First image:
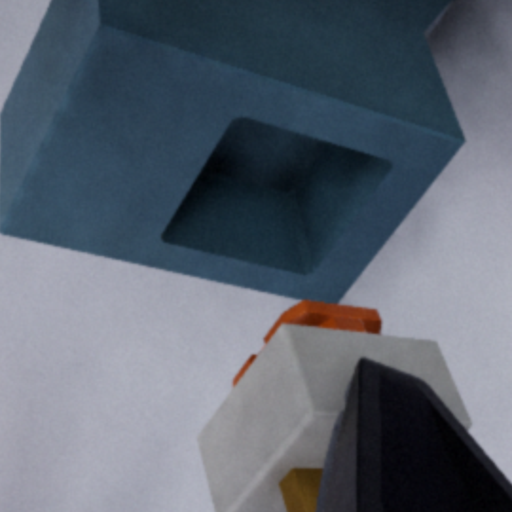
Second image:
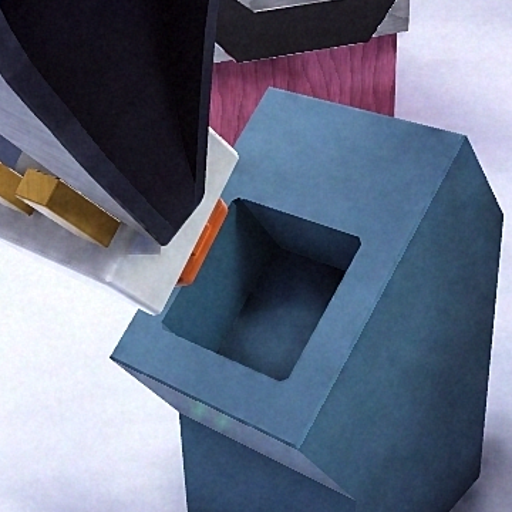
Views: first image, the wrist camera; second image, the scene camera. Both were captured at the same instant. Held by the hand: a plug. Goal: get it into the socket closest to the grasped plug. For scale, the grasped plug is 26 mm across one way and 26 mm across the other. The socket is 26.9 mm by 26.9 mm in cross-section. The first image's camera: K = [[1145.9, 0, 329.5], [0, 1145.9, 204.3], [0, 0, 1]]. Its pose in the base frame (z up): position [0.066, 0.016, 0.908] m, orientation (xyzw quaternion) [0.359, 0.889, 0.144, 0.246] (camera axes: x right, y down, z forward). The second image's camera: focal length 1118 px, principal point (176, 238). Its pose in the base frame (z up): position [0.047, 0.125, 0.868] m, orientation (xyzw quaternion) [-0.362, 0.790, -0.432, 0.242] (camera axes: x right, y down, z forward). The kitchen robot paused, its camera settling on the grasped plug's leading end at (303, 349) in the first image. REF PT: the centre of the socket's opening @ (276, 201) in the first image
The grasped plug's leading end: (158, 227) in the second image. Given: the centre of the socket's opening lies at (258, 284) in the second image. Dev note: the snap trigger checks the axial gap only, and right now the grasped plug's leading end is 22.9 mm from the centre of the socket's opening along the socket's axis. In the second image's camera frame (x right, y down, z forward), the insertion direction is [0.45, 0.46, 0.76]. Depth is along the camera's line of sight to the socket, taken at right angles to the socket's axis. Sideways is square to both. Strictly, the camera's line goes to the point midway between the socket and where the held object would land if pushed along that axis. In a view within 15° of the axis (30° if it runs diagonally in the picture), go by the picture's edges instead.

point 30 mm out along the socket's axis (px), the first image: (309, 361)
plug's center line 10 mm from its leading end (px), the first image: (323, 408)
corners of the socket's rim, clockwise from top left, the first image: (235, 114), (396, 162), (310, 276), (157, 240)
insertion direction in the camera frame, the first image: [-0.18, -0.71, 0.68]
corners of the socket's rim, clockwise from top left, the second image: (234, 195), (364, 238), (285, 384), (158, 327)
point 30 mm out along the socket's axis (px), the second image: (177, 194)
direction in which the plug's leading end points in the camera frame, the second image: [0.49, 0.36, 0.79]
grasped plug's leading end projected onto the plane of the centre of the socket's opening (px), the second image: (221, 291)
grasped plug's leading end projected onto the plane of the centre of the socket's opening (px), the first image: (279, 232)

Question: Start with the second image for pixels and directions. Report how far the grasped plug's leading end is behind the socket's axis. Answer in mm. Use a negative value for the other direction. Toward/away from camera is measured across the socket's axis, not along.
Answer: 4.1

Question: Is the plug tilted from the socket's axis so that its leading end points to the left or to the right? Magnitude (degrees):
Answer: right, 6°

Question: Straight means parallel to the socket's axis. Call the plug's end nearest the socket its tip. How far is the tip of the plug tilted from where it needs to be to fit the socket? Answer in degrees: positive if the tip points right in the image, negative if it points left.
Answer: +6°

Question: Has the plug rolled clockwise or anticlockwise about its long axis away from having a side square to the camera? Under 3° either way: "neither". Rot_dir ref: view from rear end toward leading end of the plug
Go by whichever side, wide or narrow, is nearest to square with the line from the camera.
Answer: anticlockwise

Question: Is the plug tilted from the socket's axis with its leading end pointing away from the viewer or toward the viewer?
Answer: away

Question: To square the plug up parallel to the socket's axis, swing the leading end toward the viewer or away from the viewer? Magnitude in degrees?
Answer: toward, 3°

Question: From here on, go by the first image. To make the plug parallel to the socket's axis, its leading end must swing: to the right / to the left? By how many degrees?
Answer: right, 6°
